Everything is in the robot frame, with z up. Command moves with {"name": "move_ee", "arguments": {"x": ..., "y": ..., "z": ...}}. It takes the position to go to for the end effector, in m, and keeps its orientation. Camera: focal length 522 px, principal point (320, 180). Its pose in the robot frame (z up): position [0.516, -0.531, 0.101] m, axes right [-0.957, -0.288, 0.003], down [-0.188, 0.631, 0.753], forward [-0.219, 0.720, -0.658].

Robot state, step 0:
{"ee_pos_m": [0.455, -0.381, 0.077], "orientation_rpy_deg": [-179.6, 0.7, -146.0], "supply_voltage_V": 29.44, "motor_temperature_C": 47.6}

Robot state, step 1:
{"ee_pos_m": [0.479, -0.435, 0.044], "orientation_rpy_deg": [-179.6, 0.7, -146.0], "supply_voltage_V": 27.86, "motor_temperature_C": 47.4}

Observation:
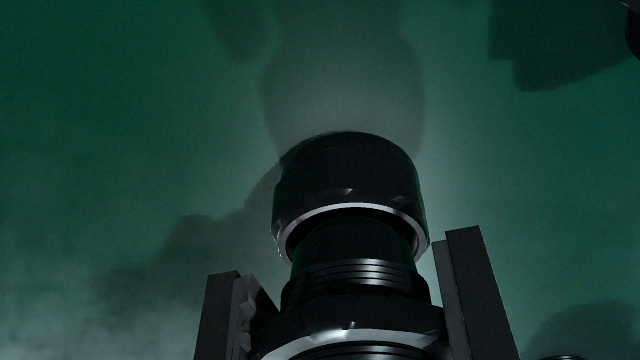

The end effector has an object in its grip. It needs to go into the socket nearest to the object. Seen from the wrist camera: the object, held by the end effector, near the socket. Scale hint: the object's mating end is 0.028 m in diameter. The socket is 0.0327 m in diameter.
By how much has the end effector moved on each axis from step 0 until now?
[0.024, -0.054, -0.033]

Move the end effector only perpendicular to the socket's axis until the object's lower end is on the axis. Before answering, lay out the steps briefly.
Now at [0.479, -0.435, 0.044]
Move by [-0.003, 0.008, 0.000]
x: 0.479 - 0.003 = 0.476
y: -0.435 + 0.008 = -0.427
z: 0.044 + 0.000 = 0.044
Final answer: {"name": "move_ee", "arguments": {"x": 0.476, "y": -0.427, "z": 0.044}}

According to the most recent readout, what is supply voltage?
27.86 V
